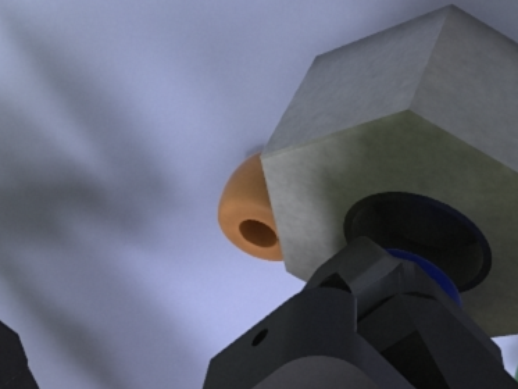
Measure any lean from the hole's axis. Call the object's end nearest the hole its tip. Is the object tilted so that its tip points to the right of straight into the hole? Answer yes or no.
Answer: yes
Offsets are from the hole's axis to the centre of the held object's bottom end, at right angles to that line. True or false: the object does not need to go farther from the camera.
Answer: True
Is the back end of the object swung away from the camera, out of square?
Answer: Yes
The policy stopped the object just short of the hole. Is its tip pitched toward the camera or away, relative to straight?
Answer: Its tip is pitched toward the camera.
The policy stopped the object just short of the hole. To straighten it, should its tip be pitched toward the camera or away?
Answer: Its tip should be pitched away from the camera.
